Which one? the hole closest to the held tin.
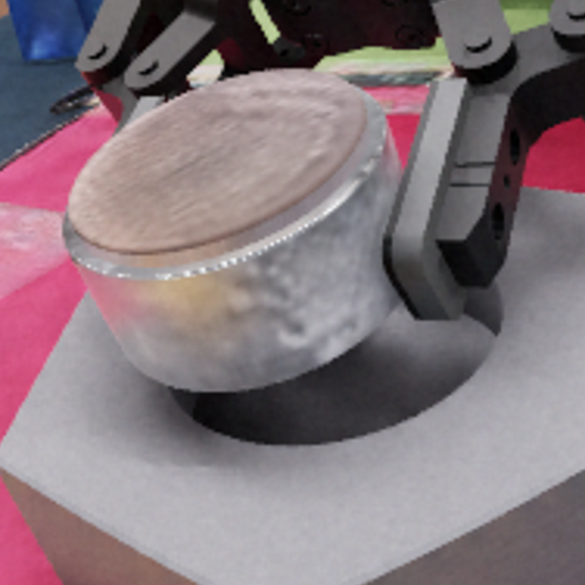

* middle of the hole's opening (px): [330, 326]
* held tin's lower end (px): [267, 276]
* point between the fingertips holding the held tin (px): [252, 275]
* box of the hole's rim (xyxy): [164, 234, 503, 445]
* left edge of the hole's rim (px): [164, 370]
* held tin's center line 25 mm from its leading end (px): [217, 163]
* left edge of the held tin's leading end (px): [119, 329]
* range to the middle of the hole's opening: 18.0 cm
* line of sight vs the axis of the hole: 55°
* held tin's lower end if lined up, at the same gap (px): [316, 274]
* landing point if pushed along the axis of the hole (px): [282, 328]

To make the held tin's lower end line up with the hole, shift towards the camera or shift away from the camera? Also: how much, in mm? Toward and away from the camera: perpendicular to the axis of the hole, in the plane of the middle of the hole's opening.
towards, 3.7 mm

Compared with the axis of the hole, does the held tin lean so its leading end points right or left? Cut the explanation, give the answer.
right

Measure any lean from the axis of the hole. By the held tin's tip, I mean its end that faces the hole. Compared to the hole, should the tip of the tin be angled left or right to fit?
Left.

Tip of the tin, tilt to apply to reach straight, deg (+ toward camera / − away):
4°

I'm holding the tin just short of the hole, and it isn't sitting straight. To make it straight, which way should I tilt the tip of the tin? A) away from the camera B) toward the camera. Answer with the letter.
B
